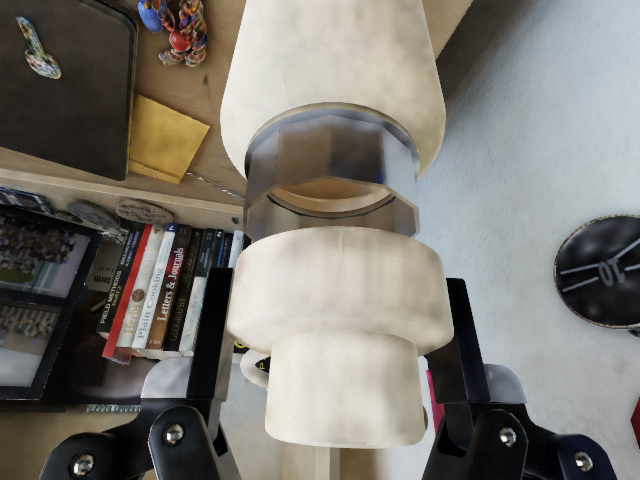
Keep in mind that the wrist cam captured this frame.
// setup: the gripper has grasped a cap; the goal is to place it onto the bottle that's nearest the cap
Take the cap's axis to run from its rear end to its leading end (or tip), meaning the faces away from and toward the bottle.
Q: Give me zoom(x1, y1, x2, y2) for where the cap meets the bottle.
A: zoom(180, 90, 570, 480)
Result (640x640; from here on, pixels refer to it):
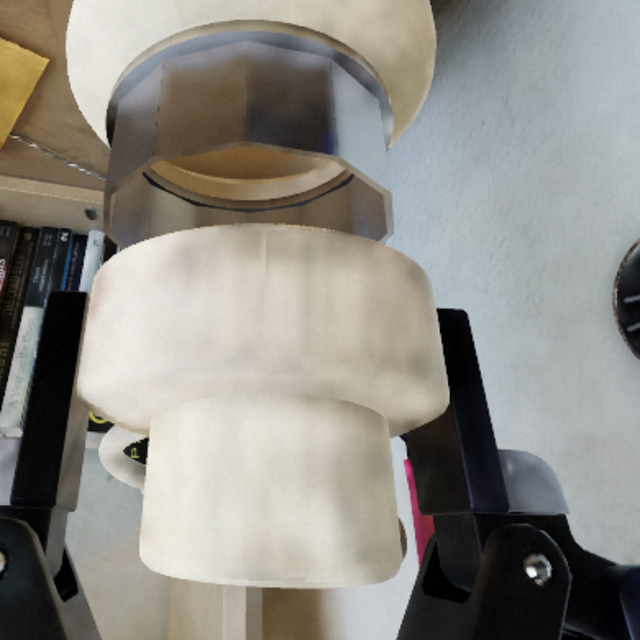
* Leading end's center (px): (259, 299)
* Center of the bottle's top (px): (245, 232)
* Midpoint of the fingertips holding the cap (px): (257, 285)
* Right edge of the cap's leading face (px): (424, 302)
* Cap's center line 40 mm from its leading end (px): (258, 506)
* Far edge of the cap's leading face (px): (257, 344)
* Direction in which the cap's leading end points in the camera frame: [0.03, -0.90, 0.44]
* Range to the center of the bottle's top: 11.4 cm
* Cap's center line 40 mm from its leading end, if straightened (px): (260, 506)
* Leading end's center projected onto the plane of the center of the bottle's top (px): (259, 243)

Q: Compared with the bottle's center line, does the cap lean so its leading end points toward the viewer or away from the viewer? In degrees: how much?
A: Toward, 1°

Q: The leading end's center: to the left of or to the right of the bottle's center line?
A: Right

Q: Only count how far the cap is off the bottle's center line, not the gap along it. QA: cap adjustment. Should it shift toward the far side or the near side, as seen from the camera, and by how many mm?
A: Near side, 5.3 mm

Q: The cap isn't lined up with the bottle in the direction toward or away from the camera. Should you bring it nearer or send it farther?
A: Nearer
